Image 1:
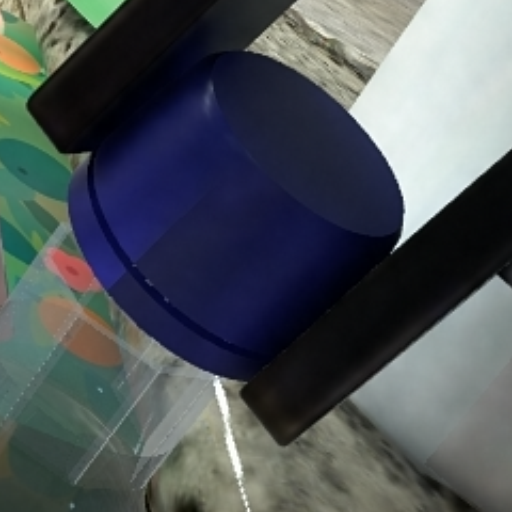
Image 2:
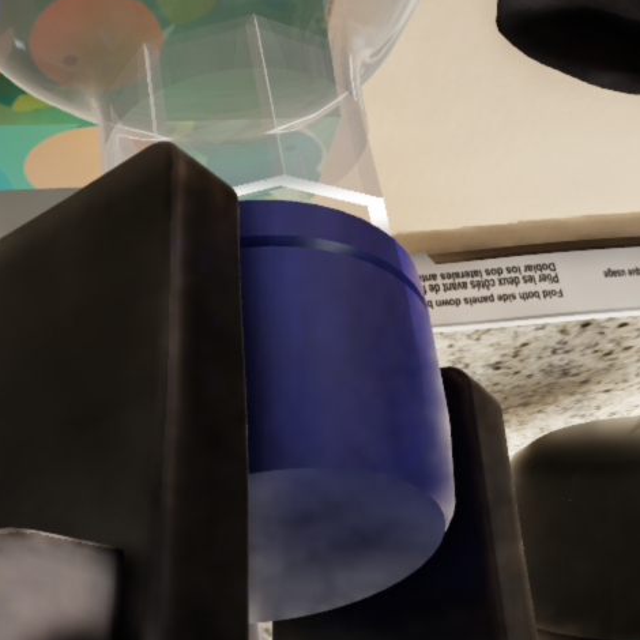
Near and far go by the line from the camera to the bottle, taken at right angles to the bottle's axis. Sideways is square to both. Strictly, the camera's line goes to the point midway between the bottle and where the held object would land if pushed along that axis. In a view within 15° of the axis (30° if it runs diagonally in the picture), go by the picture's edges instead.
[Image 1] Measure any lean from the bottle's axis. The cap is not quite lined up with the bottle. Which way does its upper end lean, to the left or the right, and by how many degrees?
To the right, 7°
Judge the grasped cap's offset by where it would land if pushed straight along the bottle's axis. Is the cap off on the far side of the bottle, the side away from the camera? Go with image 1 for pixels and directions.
Yes
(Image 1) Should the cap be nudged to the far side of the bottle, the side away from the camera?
No
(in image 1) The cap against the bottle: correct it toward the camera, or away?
toward the camera
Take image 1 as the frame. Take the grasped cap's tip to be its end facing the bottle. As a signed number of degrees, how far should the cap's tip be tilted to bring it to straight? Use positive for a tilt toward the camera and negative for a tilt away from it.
+9°
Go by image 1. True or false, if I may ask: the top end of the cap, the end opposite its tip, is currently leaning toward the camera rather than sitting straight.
True
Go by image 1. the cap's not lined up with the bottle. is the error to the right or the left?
to the right
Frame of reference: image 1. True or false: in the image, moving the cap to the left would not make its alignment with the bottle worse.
True
